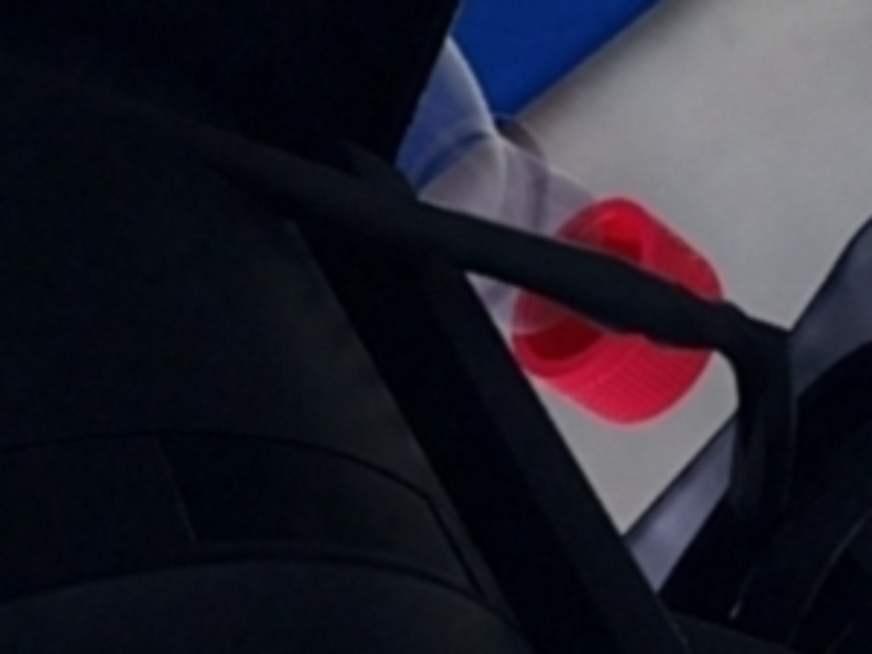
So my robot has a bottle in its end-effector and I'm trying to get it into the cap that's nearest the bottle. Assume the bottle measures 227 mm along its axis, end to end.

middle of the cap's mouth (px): (580, 285)
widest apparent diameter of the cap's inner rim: 167 px
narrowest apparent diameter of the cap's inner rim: 92 px
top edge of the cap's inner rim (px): (626, 216)
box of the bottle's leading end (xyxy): [478, 174, 603, 333]
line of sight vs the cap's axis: 57°
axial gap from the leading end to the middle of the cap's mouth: 10.7 mm
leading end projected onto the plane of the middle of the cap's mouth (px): (586, 286)

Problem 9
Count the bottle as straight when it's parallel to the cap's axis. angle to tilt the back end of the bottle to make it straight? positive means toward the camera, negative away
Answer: -14°

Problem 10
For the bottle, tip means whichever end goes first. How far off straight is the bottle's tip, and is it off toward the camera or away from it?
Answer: 14°, away from the camera

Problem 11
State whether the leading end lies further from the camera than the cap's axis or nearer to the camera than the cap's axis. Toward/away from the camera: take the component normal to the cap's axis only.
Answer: nearer

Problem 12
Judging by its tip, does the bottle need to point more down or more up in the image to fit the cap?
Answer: down
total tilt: 16°
